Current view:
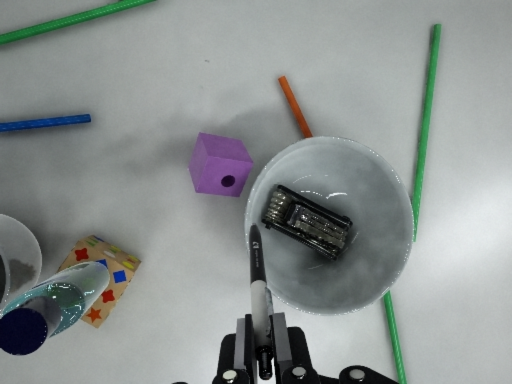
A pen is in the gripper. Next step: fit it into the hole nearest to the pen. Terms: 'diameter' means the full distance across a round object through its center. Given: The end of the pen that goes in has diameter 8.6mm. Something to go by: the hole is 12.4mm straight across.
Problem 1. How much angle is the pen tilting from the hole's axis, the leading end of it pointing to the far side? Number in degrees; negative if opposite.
+22

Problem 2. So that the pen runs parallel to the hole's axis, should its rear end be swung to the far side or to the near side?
Far side

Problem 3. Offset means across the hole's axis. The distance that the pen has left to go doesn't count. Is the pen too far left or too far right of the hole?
right

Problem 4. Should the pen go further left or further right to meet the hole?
left

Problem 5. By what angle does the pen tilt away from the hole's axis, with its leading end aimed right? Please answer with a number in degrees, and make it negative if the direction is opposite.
+9

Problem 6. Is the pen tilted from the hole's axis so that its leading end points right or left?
Right
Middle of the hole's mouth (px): [228, 181]
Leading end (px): [253, 224]
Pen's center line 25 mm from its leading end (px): [255, 240]
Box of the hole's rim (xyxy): [221, 175, 235, 187]
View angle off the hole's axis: 39°
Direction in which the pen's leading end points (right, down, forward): [-0.04, -0.36, 0.93]
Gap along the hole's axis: 56.9 mm
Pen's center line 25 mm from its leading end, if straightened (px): [264, 248]
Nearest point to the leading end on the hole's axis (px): [247, 226]
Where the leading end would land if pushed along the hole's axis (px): [234, 179]
